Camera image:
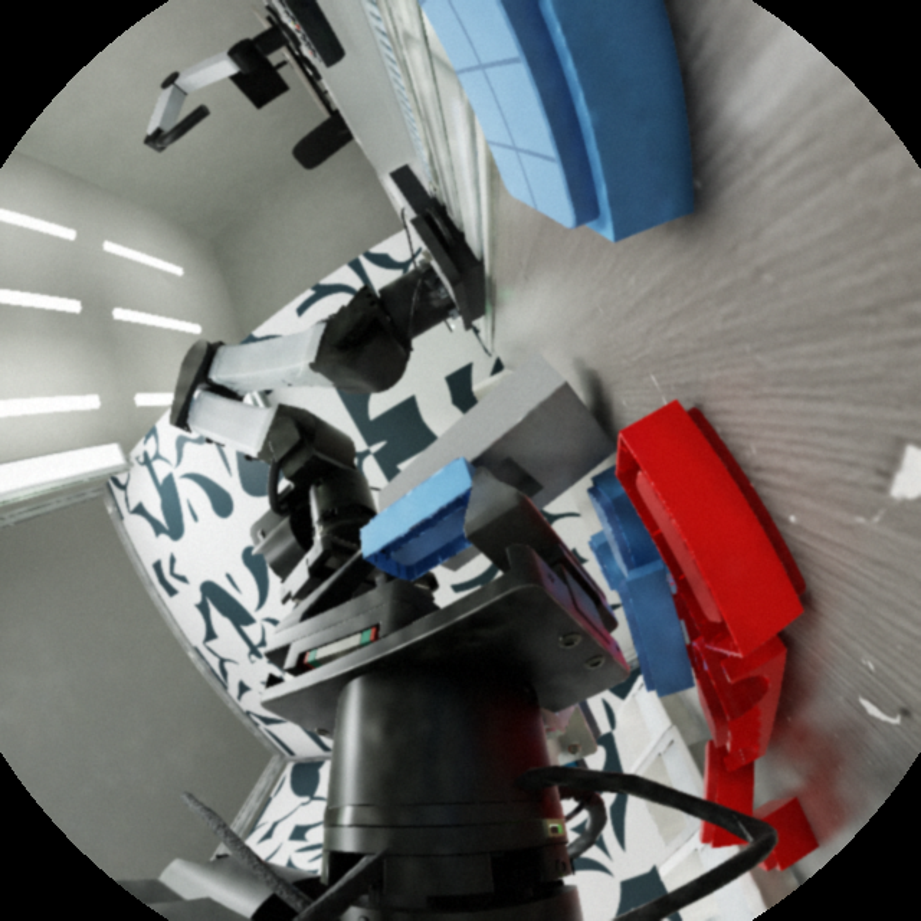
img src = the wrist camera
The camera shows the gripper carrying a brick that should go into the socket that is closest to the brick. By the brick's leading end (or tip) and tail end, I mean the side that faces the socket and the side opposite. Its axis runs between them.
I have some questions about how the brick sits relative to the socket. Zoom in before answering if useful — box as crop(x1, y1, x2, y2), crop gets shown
crop(210, 250, 570, 610)
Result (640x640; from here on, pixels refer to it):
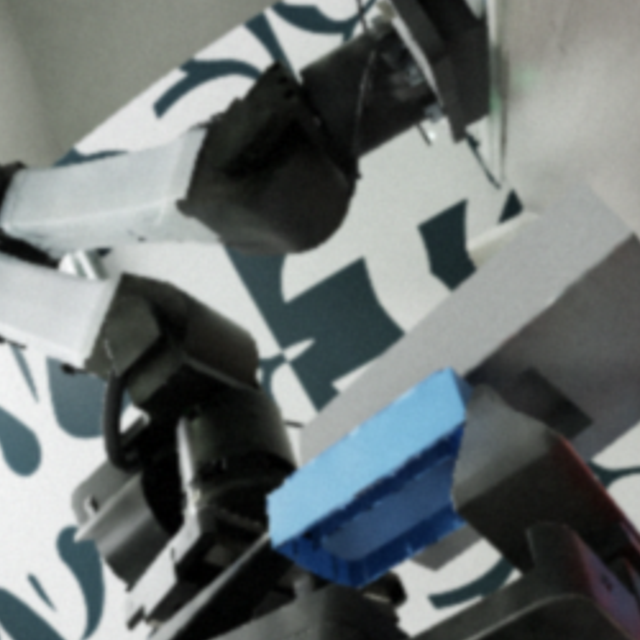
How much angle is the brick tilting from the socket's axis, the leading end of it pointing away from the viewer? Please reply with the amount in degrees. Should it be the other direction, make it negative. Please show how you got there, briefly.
Leading end at (387, 450)
20 mm back along its center line: (398, 504)
If it were straight, that would be at (397, 504)
The difference has a component of 0.6 px away from the viewer
At about 2.52 px/mm, that's 0.6 / 2.52 = 0.2 mm
Its tail end leans asin(0.2 / 20) = 1° that way, so its leading end points toward the viewer
Answer: -1
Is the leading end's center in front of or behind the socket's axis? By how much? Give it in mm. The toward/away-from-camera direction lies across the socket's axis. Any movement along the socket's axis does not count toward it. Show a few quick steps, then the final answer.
Leading end at (387, 450), socket at (478, 462)
Gap along the axis ≈ 0.7 mm
Pushed straight in, it lands at (386, 448)
Its miss has a component of 37.1 px toward the viewer
Scale that way ≈ 2.41 px/mm
Offset = 37.1 / 2.41 = 15.4 mm
Answer: In front, 15.4 mm
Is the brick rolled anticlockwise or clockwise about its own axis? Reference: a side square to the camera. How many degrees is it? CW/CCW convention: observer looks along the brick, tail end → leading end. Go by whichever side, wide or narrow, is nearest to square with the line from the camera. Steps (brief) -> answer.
Across its leading end, its midline runs from (311, 502) to (471, 392)
Square to the camera, that would run from (284, 471) to (489, 428)
So it's rolled about 31° anticlockwise
Answer: Anticlockwise, 31 degrees
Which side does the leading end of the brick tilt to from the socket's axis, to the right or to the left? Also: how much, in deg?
Left, 1 degree
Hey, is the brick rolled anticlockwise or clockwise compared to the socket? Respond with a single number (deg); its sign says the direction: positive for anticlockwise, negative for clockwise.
-6
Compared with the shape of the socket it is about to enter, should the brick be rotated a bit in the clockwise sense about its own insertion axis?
No
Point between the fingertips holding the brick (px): (395, 470)
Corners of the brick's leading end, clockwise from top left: (279, 481), (442, 364), (497, 417), (341, 521)
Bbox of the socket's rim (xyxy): [360, 364, 594, 540]
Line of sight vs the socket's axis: 48 degrees
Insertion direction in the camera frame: [-0.20, -0.61, 0.77]
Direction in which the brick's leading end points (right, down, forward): [-0.21, -0.61, 0.76]
